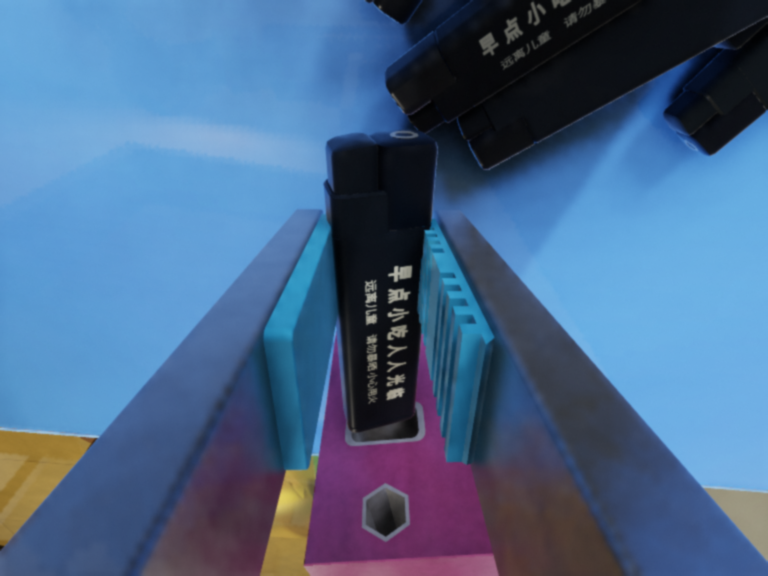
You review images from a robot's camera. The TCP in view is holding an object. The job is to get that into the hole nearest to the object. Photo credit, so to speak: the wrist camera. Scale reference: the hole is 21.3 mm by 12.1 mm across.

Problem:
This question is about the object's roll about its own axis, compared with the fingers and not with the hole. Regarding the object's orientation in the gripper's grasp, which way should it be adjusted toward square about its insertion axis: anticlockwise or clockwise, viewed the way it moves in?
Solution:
Clockwise
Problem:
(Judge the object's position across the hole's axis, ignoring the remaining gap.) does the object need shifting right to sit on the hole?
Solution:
yes
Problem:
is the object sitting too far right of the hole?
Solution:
no
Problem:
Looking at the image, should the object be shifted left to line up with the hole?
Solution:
No
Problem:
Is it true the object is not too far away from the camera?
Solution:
Yes
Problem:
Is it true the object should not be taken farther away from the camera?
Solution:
No
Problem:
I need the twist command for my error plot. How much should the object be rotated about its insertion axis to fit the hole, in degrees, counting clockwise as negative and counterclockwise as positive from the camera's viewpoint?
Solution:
-16°
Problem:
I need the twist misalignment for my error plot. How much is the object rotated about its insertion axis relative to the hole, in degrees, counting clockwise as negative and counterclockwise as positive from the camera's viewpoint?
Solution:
16°
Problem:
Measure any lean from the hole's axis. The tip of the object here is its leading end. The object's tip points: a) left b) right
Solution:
a
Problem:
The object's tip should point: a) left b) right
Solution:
b
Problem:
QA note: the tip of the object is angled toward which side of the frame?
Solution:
Left
